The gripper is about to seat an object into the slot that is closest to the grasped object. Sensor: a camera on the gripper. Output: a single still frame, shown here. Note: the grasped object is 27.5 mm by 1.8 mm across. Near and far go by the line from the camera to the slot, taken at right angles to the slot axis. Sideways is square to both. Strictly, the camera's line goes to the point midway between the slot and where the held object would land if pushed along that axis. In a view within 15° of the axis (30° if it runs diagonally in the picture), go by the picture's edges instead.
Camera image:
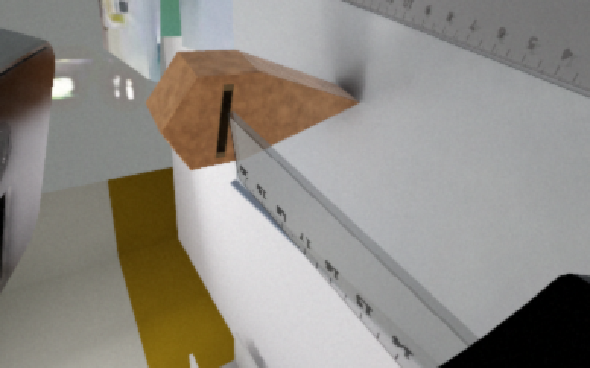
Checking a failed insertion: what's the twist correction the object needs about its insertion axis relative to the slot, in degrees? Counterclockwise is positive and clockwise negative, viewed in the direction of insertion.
-14°
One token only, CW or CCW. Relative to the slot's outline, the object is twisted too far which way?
CCW
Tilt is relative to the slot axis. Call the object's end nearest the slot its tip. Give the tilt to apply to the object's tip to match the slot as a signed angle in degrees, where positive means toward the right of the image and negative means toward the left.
+6°
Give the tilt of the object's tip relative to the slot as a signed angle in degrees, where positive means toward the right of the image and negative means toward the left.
-6°
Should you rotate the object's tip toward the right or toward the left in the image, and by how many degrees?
Toward the right, 6°
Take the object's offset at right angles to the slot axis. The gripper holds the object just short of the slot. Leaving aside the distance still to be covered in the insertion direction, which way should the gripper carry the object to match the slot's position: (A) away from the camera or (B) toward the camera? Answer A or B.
A
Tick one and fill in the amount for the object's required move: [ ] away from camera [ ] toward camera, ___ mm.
Away from camera, 15.6 mm
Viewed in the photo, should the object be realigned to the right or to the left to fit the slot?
Right
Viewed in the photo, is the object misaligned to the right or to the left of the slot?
Left
